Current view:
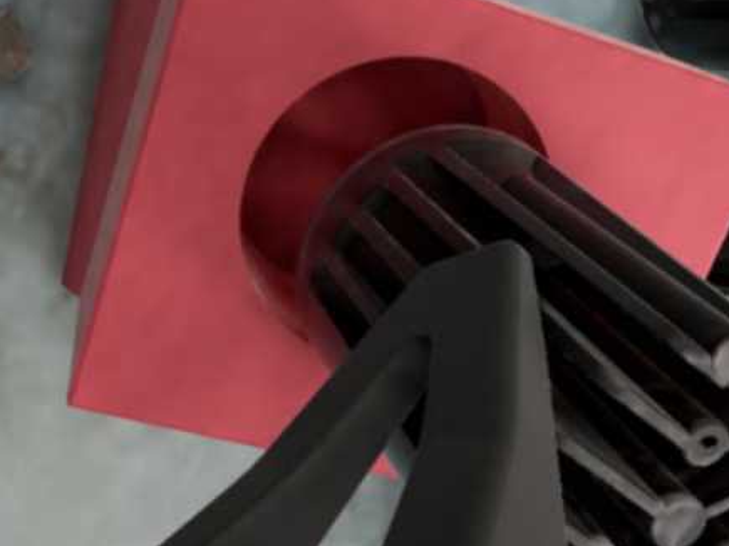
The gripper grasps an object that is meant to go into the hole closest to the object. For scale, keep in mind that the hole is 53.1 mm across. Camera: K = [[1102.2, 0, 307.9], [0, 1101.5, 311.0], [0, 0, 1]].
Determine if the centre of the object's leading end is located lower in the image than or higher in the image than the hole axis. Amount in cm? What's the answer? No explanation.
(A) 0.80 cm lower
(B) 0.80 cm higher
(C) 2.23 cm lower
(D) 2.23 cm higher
A
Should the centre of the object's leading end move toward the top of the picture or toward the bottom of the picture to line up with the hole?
Up
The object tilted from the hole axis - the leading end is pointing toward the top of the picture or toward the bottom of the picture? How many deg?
Up, 1°
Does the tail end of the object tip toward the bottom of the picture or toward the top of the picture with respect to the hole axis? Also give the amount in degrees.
Down, 1°
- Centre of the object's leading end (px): (439, 269)
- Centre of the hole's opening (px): (399, 218)
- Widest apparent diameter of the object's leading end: 299 px
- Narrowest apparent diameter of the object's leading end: 259 px
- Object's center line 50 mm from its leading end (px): (572, 412)
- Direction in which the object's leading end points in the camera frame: [-0.23, -0.39, 0.89]
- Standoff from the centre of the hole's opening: 0.37 cm
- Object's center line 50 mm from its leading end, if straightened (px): (540, 409)
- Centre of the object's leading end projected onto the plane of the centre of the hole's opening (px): (433, 262)
